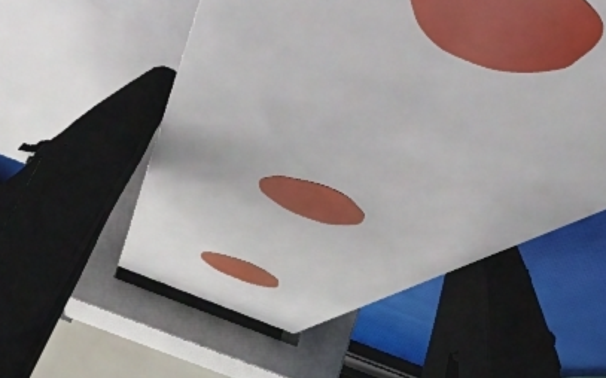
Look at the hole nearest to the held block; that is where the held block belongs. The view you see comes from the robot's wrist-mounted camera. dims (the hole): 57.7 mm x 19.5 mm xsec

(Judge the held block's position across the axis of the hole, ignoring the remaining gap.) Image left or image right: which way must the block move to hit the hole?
Image right
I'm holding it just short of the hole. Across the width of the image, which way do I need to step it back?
To the right.
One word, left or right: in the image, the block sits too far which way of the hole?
left
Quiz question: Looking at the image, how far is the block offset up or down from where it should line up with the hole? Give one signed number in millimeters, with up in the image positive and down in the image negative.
+1.3 mm
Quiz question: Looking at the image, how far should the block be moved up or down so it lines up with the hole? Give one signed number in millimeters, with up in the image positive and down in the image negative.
-1.3 mm
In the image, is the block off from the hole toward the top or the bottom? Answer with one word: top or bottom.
top
